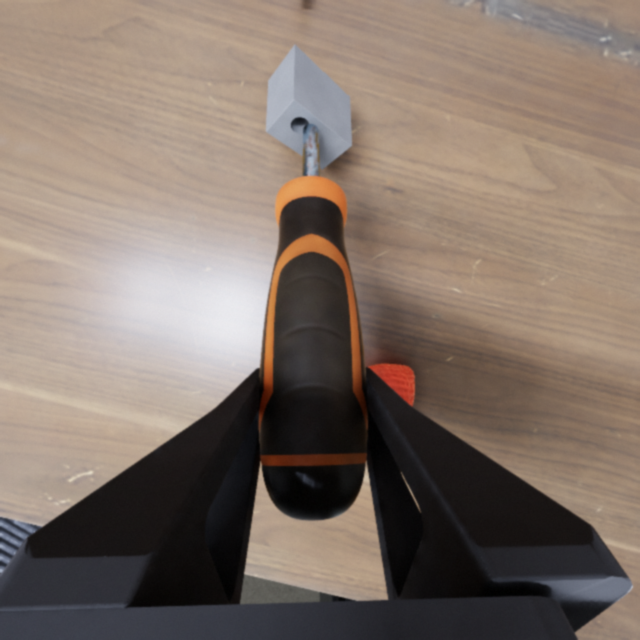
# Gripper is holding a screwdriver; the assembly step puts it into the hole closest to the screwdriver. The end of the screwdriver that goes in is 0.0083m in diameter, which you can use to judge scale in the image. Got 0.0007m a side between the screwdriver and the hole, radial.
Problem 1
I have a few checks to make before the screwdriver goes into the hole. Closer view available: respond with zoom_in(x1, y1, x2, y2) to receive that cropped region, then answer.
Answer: zoom_in(260, 100, 360, 200)
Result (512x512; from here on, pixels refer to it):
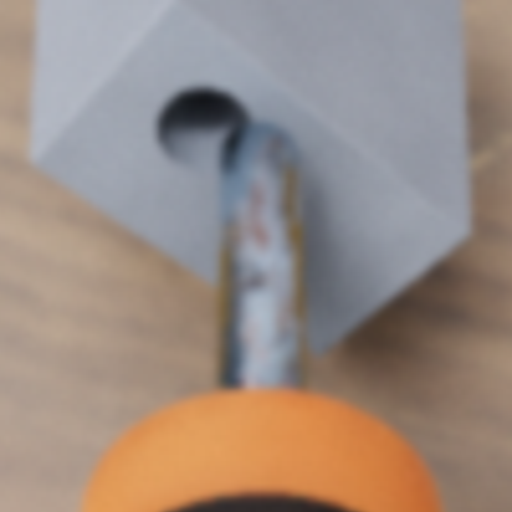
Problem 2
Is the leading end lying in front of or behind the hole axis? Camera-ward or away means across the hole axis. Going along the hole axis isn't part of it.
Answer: behind
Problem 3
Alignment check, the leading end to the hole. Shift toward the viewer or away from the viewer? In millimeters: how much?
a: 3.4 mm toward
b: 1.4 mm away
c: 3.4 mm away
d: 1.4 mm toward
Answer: d
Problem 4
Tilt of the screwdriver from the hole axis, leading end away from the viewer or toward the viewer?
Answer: away
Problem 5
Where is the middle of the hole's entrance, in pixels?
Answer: (205, 131)
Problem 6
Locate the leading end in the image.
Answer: (260, 160)
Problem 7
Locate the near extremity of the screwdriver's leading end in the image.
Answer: (261, 119)
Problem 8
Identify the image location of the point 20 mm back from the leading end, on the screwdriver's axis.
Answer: (261, 298)
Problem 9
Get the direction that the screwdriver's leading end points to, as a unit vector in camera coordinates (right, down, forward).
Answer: [-0.02, -0.92, 0.40]
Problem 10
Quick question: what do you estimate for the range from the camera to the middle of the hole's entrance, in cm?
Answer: 18.7 cm
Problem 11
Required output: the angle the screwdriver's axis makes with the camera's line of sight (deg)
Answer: 34.6
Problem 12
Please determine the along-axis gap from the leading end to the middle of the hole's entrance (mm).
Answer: 1.8
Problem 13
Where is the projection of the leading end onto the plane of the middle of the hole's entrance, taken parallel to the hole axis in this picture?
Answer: (260, 146)
